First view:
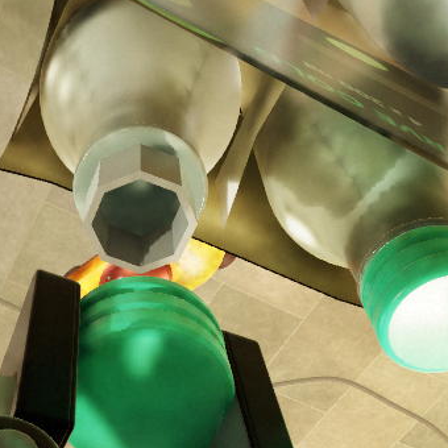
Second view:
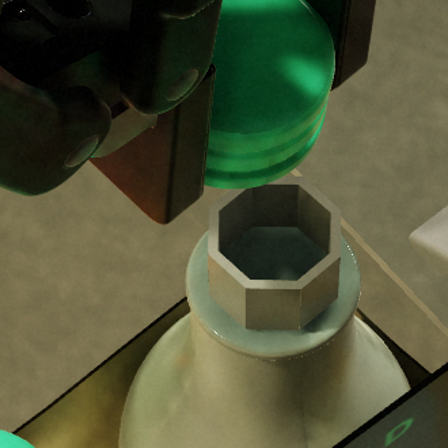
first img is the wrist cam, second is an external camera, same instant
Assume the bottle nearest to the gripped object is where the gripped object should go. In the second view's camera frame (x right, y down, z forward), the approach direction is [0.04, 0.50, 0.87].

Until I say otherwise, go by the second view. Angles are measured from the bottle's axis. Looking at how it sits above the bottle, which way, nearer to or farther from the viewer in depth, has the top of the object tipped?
Toward the viewer
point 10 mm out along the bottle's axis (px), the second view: [275, 194]
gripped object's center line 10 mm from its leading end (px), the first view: [142, 385]
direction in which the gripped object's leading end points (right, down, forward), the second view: [-0.04, 0.42, 0.91]
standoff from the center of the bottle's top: 27.8 mm
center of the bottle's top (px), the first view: [139, 224]
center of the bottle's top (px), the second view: [275, 231]
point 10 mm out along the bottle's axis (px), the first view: [139, 252]
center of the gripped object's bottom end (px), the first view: [139, 349]
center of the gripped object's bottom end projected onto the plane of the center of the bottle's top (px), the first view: [139, 258]
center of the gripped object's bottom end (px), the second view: [229, 107]
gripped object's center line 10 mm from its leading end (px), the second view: [236, 70]
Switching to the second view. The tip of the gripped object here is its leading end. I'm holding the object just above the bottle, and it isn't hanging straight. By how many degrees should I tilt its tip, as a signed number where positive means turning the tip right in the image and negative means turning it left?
5°
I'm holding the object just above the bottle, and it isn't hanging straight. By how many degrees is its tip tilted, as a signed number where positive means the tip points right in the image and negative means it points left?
-5°
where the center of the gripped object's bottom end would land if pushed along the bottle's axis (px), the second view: [230, 214]
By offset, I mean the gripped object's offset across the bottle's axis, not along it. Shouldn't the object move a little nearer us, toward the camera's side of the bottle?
Yes
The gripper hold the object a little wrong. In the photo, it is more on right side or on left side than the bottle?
Left side
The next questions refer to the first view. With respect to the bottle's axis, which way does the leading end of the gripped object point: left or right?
left
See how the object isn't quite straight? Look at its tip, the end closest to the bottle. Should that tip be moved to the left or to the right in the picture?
Right
